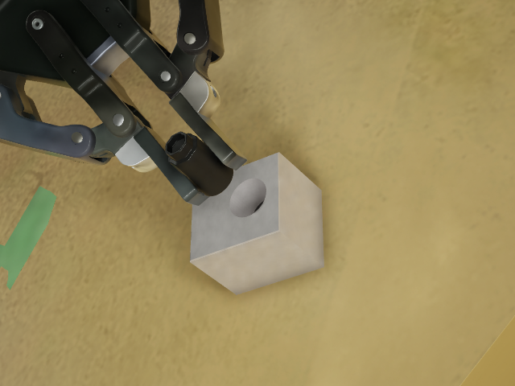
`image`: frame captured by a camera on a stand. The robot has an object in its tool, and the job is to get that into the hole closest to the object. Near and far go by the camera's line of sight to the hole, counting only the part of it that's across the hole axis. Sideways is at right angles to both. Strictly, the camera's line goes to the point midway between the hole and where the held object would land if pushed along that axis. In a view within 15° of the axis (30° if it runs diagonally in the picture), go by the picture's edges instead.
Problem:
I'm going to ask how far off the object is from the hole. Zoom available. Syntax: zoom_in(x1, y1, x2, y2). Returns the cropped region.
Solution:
zoom_in(130, 110, 270, 250)
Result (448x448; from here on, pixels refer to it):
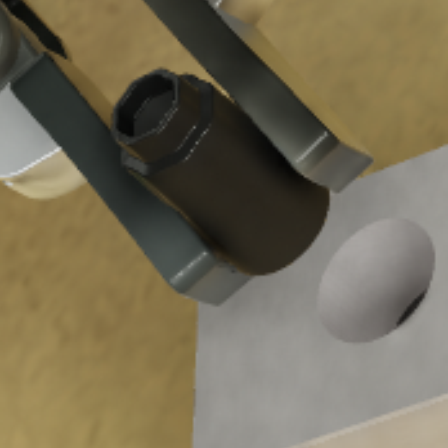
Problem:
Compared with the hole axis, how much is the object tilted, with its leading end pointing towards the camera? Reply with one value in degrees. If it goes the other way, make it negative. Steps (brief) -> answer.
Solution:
If it were straight, the object would be seen about 48° from end-on
It's seen about 51° from end-on
Its back end leans 51 - 48 = 3° away from the camera, so its leading end points towards the camera
Answer: +3
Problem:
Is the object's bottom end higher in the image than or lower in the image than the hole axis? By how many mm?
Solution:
lower, 2.2 mm
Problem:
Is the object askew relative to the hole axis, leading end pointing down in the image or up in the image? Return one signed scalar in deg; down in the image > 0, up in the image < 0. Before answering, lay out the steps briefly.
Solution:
Leading end at (278, 221)
20 mm back along its center line: (188, 143)
If it were straight, that would be at (189, 148)
The difference has a component of 3.6 px up in the image
At about 7.76 px/mm, that's 3.6 / 7.76 = 0.5 mm
Its back end leans asin(0.5 / 20) = 1° that way, so its leading end points down in the image
Answer: +1
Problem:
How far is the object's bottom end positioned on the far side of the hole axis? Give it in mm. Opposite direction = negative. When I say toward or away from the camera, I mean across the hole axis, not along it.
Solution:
+0.1
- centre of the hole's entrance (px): (375, 280)
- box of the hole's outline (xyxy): [317, 218, 434, 343]
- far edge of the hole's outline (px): (338, 249)
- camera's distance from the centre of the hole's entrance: 49.6 cm
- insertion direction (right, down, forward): [0.55, 0.46, 0.69]
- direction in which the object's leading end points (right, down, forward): [0.56, 0.50, 0.66]
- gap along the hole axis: 20.5 mm
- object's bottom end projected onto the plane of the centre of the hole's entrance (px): (365, 292)
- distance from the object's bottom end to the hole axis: 2.2 mm
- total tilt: 3°
